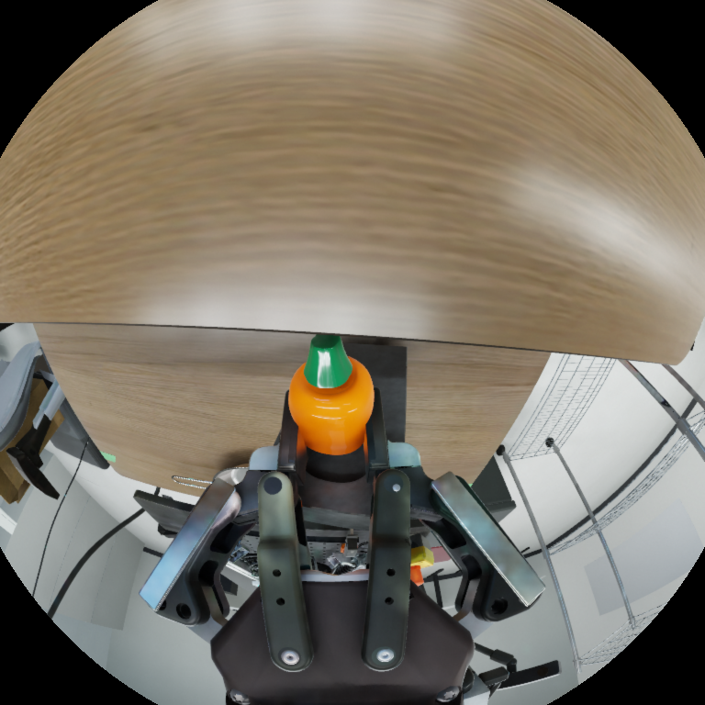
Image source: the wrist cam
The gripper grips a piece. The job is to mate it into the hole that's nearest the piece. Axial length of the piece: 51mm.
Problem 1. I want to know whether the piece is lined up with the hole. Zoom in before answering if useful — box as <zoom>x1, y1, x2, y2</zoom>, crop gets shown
<zoom>200, 300, 450, 550</zoom>
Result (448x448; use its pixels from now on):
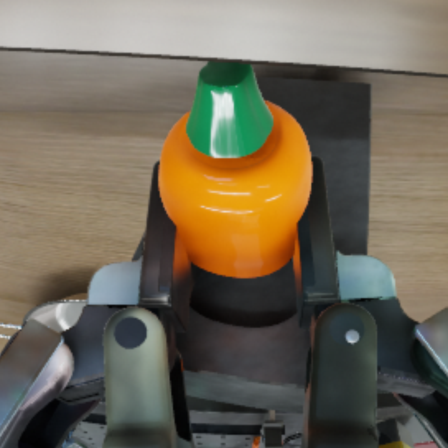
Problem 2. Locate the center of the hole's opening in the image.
[247, 273]
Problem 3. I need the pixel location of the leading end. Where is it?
[240, 225]
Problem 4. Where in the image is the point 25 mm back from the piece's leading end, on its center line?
[232, 166]
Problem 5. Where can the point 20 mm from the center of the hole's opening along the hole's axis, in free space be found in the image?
[242, 225]
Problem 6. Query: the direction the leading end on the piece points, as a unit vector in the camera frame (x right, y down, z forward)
[0.01, 0.71, 0.70]
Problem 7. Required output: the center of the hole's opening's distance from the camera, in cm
13.9 cm
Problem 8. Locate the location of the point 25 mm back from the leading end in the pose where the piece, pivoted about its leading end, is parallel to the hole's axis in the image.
[231, 149]
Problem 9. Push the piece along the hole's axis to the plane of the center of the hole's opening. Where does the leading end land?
[245, 265]
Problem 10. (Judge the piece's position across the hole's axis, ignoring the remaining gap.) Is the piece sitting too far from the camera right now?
Yes
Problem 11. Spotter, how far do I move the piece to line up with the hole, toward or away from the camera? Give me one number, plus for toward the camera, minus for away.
+2.8 mm
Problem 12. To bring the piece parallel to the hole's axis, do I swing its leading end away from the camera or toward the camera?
toward
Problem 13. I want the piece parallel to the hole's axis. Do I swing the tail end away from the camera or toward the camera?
away
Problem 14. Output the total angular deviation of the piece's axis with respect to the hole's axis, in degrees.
12
